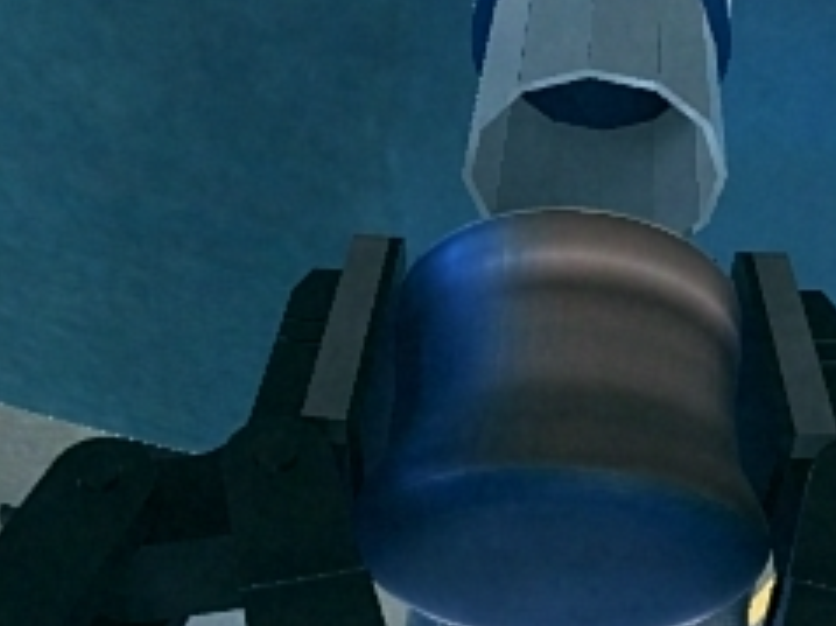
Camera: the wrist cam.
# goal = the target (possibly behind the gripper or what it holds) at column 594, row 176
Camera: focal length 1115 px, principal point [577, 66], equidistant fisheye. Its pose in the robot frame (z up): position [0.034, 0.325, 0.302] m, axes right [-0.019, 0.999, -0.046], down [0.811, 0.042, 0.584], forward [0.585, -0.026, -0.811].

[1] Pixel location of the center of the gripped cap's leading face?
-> [568, 323]
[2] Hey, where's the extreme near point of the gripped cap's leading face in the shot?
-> [574, 207]
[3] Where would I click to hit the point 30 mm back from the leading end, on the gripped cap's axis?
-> [559, 519]
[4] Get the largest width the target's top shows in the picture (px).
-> 264 px
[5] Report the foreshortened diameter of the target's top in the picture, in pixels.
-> 196 px
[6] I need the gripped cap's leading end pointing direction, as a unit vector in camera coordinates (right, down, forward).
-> [0.03, -0.64, 0.77]
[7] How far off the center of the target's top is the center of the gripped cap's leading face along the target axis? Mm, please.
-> 27.7 mm
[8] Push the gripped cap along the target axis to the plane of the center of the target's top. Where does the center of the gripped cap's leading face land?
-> [577, 188]
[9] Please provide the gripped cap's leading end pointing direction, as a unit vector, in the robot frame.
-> [-0.07, -0.02, -1.00]
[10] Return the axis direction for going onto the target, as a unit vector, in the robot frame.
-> [0.00, 0.00, -1.00]
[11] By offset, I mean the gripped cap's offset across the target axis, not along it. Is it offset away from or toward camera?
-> Away
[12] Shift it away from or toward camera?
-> Toward
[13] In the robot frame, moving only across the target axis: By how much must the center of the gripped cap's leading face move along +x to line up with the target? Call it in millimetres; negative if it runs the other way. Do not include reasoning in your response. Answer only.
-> -2.5
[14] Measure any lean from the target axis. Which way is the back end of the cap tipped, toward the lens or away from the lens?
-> Away from the lens
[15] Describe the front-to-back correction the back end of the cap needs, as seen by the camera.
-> Leaning toward the camera
